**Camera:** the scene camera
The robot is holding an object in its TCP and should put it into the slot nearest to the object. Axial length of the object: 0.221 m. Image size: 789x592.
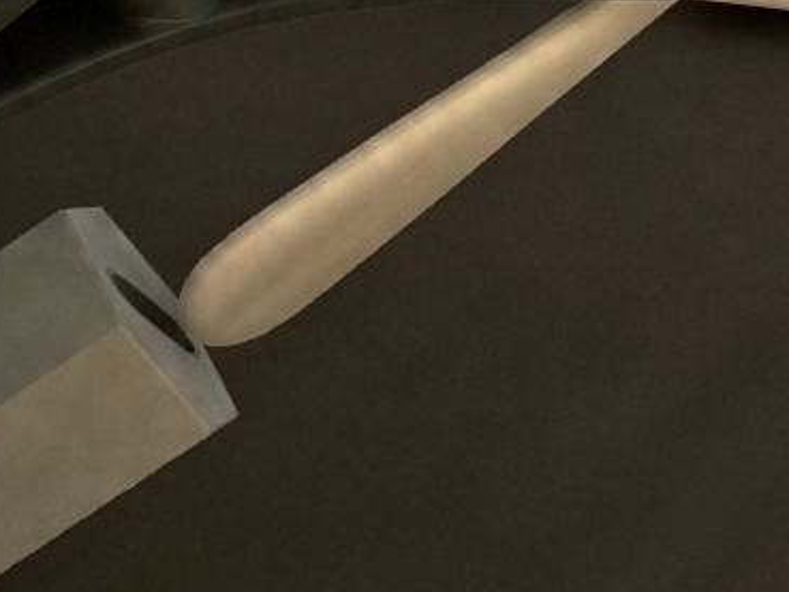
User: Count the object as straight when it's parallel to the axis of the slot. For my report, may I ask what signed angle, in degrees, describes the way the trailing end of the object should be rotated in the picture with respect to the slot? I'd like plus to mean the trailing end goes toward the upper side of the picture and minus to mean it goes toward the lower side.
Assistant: -3°
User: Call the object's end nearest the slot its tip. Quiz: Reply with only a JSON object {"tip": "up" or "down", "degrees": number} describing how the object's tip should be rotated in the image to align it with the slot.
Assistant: {"tip": "up", "degrees": 3}
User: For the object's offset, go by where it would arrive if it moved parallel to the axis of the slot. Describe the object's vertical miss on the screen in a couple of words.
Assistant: Too far down
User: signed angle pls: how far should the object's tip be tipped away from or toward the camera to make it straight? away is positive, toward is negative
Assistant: +8°
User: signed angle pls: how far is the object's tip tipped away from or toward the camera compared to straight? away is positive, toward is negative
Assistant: -8°
